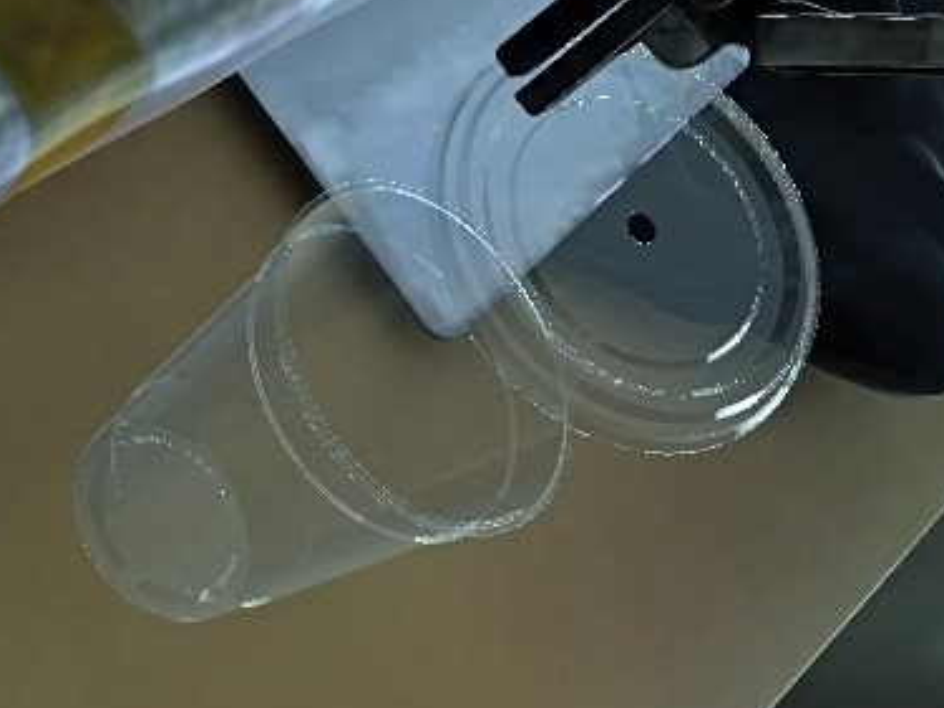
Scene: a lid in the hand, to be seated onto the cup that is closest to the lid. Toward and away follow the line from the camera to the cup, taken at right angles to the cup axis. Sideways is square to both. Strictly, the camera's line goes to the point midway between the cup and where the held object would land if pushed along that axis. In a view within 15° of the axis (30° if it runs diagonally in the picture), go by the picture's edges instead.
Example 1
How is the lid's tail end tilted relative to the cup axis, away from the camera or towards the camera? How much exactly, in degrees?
towards, 12°

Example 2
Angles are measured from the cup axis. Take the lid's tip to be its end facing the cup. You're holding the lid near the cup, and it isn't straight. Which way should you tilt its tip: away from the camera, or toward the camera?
toward

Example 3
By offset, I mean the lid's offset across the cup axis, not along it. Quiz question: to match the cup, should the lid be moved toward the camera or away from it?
Away from it

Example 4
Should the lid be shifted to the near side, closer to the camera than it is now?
No
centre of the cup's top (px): (430, 353)
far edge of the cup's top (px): (533, 289)
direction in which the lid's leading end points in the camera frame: [-0.47, 0.37, 0.80]
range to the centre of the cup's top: 71.1 cm
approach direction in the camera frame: [-0.64, 0.39, 0.66]
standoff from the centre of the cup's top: 81 mm
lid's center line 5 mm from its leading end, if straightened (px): (639, 233)
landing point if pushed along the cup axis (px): (381, 393)
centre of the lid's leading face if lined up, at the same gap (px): (669, 204)
